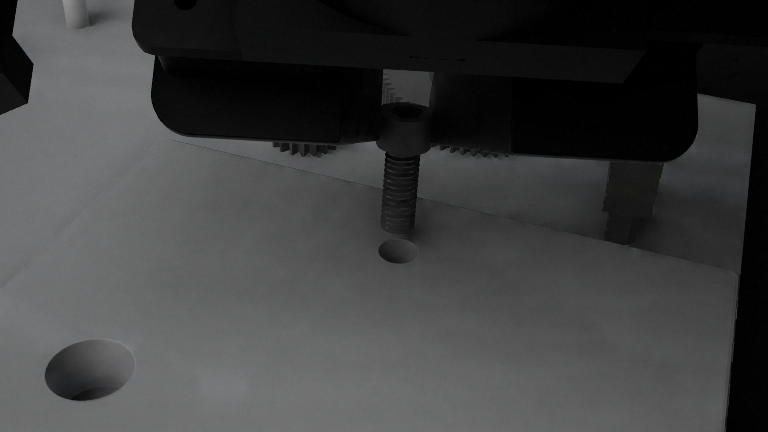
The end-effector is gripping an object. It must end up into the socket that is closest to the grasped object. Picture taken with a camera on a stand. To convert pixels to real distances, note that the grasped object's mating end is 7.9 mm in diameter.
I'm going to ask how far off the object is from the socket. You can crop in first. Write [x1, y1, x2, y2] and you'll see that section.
[310, 100, 500, 290]
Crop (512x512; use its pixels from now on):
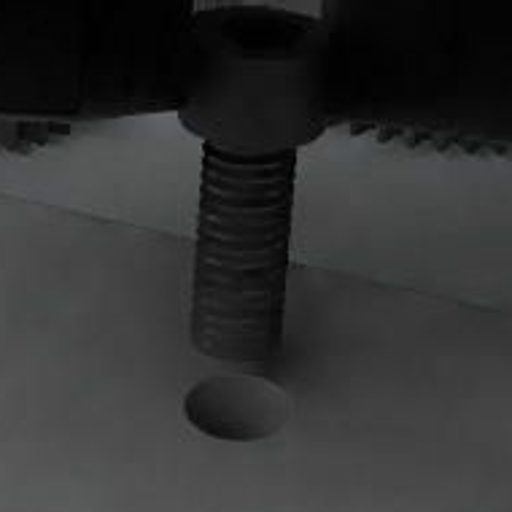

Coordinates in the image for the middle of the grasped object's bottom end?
[234, 339]

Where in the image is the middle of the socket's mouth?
[238, 406]

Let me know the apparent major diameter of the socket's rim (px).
105

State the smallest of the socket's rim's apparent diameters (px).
64

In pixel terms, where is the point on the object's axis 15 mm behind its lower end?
[247, 180]

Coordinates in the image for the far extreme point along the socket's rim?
[240, 374]

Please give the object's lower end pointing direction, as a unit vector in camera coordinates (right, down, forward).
[-0.06, 0.89, 0.46]

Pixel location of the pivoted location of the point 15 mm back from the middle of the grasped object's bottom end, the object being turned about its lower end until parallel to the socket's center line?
[243, 193]

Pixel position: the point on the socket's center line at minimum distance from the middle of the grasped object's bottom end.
[241, 364]

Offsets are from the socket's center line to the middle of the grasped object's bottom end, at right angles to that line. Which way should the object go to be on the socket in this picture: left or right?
right

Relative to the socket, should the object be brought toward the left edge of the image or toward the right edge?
It should be brought toward the right edge.

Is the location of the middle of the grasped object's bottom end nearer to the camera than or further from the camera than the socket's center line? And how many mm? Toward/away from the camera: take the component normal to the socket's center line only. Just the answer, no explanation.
3.4 mm further

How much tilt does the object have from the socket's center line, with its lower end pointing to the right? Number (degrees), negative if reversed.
-1

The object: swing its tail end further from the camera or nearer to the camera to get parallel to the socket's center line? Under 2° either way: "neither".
Nearer
